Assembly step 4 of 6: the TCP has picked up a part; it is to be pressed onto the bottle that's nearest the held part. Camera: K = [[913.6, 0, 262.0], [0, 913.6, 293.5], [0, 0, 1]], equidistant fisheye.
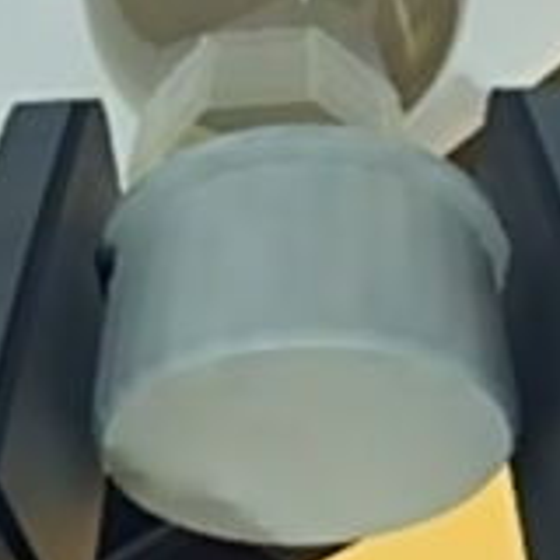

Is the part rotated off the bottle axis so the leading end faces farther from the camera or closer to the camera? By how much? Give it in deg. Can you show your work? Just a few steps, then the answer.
If it were straight, the part would be seen about 39° from end-on
It's seen about 50° from end-on
Its rear end leans 50 - 39 = 11° farther from the camera, so its leading end points closer to the camera
Final answer: 11° closer
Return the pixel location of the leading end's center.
[302, 283]
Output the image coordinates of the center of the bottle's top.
[271, 214]
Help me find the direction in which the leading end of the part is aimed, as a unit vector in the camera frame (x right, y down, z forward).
[0.00, -0.78, 0.63]
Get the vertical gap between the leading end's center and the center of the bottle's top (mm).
9.9
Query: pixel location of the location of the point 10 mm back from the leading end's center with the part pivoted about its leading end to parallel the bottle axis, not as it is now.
[304, 373]
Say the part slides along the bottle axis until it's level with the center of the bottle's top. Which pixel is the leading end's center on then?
[300, 212]
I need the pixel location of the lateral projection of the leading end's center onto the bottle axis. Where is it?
[270, 285]
